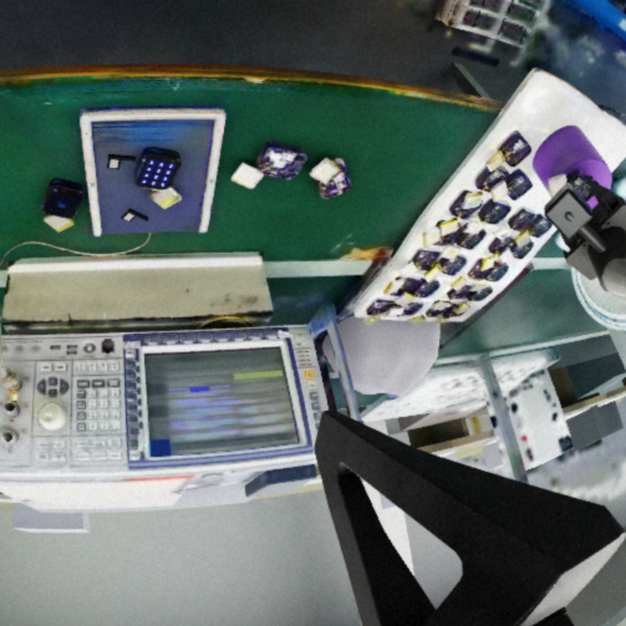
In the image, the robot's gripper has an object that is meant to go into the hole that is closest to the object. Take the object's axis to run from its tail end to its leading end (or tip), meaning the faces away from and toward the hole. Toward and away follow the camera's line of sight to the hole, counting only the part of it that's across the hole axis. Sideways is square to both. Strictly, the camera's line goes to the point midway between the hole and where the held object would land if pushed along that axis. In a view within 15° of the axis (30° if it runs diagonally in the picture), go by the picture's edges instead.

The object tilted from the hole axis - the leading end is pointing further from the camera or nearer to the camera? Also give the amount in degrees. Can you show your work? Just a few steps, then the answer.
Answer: If it were straight, the object would be seen about 48° from end-on
It's seen about 46° from end-on
Its tail end leans 48 - 46 = 2° nearer to the camera, so its leading end points further from the camera
Answer: 2 degrees further

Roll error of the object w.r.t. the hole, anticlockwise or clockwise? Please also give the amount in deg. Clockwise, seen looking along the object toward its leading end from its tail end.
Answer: 4 degrees anticlockwise

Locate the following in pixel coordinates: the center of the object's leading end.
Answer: (575, 185)

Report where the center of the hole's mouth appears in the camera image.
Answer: (583, 188)

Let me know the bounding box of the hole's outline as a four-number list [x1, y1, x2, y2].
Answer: [562, 168, 602, 207]

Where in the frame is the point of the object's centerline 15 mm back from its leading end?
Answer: (580, 192)

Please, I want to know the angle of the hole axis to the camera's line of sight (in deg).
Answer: 49

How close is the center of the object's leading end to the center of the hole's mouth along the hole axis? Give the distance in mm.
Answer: 2.1 mm

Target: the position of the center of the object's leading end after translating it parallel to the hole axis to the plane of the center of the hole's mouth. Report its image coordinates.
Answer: (575, 183)
